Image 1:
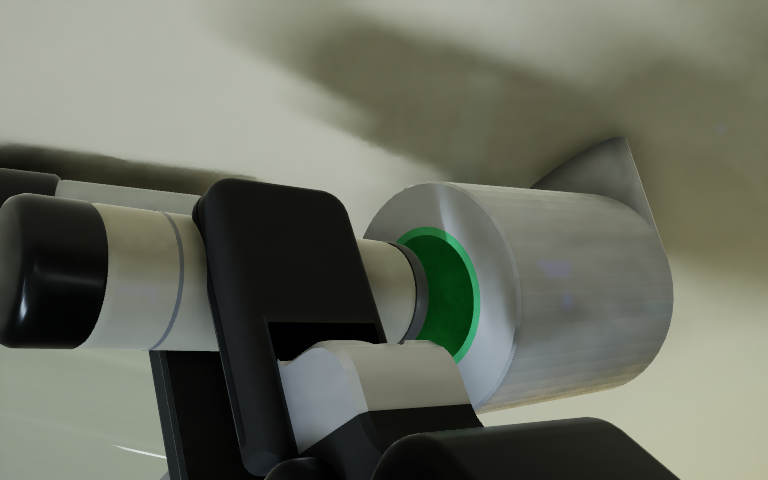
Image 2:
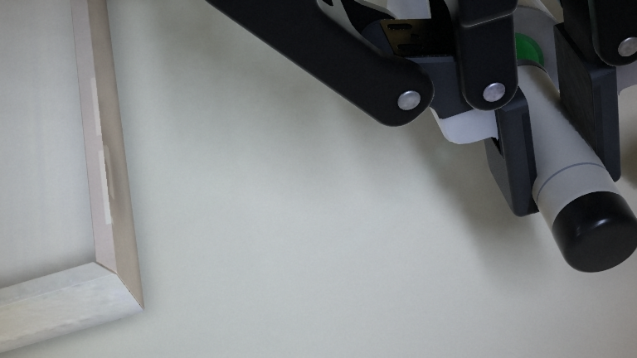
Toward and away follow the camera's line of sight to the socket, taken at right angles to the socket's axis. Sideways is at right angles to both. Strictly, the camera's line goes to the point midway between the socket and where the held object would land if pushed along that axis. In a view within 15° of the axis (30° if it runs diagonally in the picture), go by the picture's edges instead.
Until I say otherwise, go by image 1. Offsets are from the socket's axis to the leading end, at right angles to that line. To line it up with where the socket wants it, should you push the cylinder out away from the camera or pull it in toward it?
Pull in
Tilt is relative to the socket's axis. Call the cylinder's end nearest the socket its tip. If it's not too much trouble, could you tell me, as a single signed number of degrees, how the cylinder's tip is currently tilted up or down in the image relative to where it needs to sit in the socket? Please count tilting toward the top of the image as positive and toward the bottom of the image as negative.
-5°
